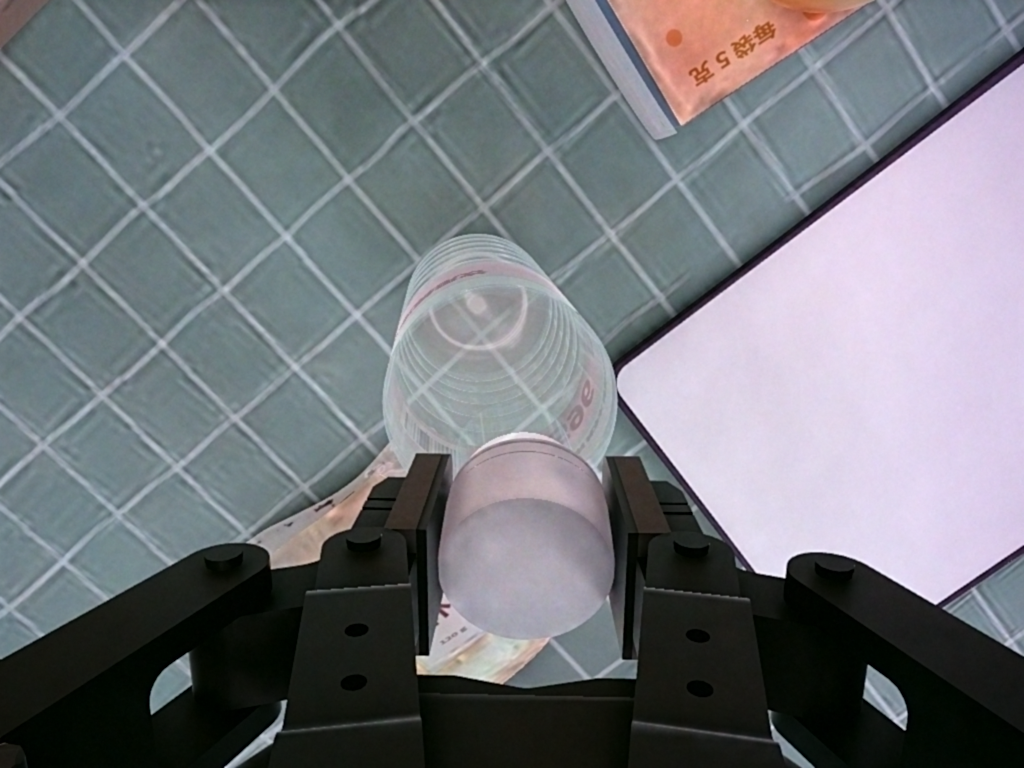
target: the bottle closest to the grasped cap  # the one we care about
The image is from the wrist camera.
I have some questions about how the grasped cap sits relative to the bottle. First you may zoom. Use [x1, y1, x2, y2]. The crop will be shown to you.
[390, 380, 640, 630]
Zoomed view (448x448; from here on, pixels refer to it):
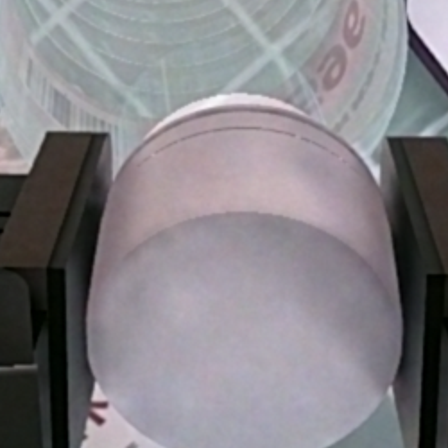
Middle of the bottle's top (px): (235, 201)
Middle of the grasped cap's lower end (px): (244, 227)
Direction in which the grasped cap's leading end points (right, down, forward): [0.02, -0.41, 0.91]
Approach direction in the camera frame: [-0.08, -0.28, 0.96]
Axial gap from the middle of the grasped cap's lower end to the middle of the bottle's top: 7 mm
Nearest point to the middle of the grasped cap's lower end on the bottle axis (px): (241, 227)
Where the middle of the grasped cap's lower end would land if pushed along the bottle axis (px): (238, 201)
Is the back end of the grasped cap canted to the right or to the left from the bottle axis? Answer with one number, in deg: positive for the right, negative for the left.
-8
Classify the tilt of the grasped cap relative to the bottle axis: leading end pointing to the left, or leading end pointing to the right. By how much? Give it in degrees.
Right, 8°
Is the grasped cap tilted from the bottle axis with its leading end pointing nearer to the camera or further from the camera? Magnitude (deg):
Nearer, 6°
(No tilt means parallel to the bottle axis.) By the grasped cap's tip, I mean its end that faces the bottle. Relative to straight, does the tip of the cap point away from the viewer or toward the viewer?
toward
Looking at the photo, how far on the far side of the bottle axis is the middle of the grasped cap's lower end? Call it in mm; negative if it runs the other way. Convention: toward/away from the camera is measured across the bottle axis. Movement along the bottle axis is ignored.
0
